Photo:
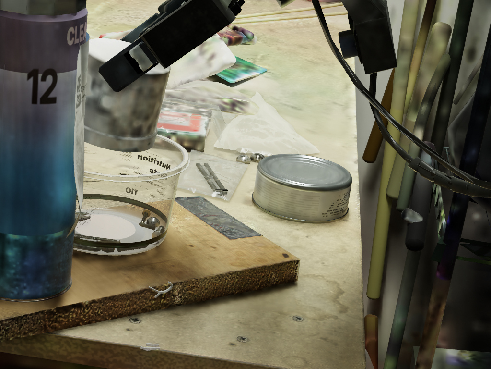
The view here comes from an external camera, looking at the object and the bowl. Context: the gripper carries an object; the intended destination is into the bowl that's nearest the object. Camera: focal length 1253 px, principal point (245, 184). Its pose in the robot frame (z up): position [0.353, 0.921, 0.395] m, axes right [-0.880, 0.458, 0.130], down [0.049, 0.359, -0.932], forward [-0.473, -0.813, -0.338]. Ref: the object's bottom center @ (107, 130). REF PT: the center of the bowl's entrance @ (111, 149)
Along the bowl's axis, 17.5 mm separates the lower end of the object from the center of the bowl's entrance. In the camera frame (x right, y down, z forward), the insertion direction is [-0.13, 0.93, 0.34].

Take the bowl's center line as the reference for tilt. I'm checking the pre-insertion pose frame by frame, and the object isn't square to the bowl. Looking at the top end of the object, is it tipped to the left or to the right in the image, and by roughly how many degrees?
To the right, about 9°

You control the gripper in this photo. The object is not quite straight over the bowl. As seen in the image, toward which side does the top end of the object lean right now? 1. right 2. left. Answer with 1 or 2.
1

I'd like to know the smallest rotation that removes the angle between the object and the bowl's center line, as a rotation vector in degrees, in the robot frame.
[7, 7, 0]

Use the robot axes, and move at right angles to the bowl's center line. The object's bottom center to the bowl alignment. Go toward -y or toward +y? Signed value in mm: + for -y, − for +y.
7.7

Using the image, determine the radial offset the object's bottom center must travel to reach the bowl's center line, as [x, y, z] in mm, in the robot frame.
[-7.9, -7.7, 0.0]

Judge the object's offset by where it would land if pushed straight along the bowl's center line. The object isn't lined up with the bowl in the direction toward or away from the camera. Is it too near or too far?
Too near

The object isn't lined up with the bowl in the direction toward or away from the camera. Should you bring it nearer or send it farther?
Farther

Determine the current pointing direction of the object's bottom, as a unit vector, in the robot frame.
[0.12, -0.11, -0.99]
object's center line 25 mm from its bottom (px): (115, 99)
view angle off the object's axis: 69°
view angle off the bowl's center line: 71°
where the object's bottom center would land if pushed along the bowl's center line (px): (105, 153)
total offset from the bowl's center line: 11.0 mm
